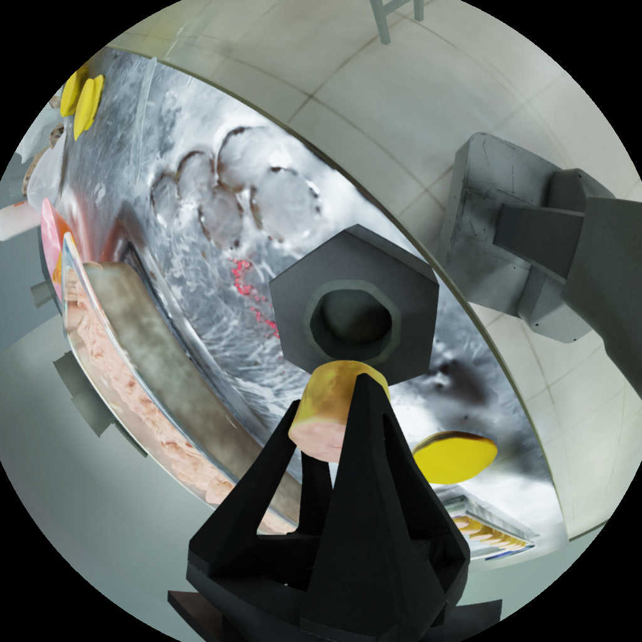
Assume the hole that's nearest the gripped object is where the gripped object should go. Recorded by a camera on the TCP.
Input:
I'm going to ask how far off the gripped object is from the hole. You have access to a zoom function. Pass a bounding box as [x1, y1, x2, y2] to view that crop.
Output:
[220, 270, 450, 500]
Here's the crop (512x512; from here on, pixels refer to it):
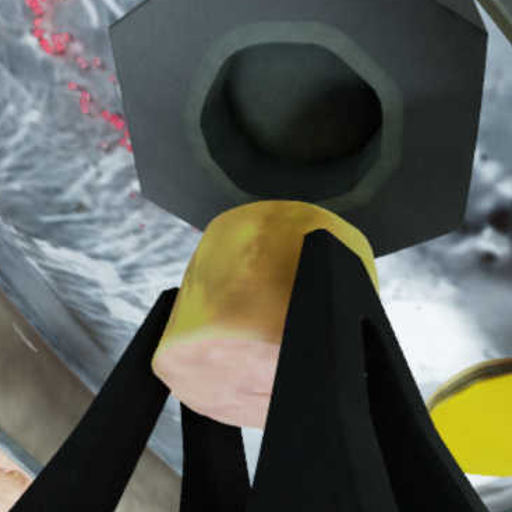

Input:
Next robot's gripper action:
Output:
Tilt the gripped object's rear end 8° left and 6° to the near side, pivoting on its leading end. Move the gripped object 8.6 mm left and 18.8 mm to the near side. Then guide it straight in.

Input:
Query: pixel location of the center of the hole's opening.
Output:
[288, 130]

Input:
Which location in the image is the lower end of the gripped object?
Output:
[286, 253]

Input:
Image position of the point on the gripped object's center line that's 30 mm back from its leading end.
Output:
[263, 384]

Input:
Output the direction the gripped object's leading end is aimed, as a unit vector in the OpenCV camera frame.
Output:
[0.20, -0.57, 0.80]

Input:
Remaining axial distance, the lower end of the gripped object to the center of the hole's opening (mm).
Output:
14.7 mm

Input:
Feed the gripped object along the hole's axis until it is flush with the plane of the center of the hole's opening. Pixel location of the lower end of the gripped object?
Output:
[300, 211]
